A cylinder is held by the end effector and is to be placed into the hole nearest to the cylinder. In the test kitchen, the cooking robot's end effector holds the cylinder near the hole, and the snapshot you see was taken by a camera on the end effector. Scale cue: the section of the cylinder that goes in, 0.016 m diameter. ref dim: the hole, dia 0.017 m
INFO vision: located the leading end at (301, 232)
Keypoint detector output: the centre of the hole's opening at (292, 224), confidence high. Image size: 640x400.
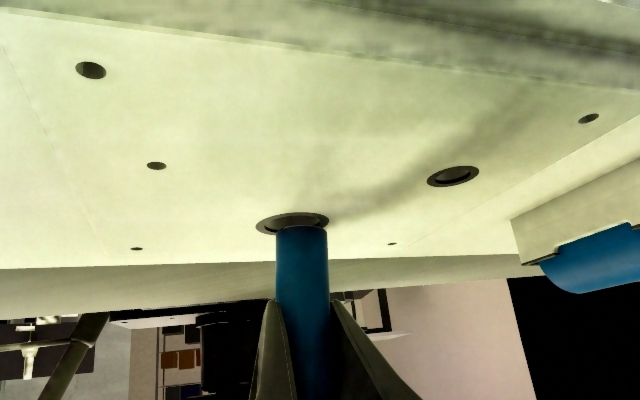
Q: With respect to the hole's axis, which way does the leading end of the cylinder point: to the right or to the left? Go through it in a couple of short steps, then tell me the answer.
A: Leading end at (301, 232)
30 mm back along its center line: (303, 333)
If it were straight, that would be at (310, 332)
The difference has a component of 7.6 px to the left
At about 3.5 px/mm, that's 7.6 / 3.5 = 2.2 mm
Its tail end leans asin(2.2 / 30) = 4° that way, so its leading end points to the right
Final answer: Right

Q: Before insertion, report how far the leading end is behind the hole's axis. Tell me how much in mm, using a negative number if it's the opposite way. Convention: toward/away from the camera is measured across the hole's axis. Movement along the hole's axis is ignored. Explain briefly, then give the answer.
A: Leading end at (301, 232), hole at (292, 224)
Gap along the axis ≈ 1.4 mm
Pushed straight in, it lands at (301, 228)
Its miss has a component of 3.9 px away from the viewer
Scale that way ≈ 0.98 px/mm
Offset = 3.9 / 0.98 = 4.0 mm
Final answer: 4.0

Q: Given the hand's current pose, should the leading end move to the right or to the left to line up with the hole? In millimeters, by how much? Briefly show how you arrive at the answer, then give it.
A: Leading end at (301, 232), hole at (292, 224)
Gap along the axis ≈ 1.4 mm
Pushed straight in, it lands at (301, 228)
Its miss has a component of 8.1 px to the right
Scale that way ≈ 3.26 px/mm
Offset = 8.1 / 3.26 = 2.5 mm
Final answer: 2.5 mm left
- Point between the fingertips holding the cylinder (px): (298, 305)
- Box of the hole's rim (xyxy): [264, 215, 320, 233]
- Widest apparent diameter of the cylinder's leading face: 51 px
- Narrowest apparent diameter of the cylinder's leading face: 16 px
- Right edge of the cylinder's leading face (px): (327, 231)
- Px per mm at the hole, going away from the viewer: 1.0
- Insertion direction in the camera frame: [-0.10, -0.93, 0.35]
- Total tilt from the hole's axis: 4°
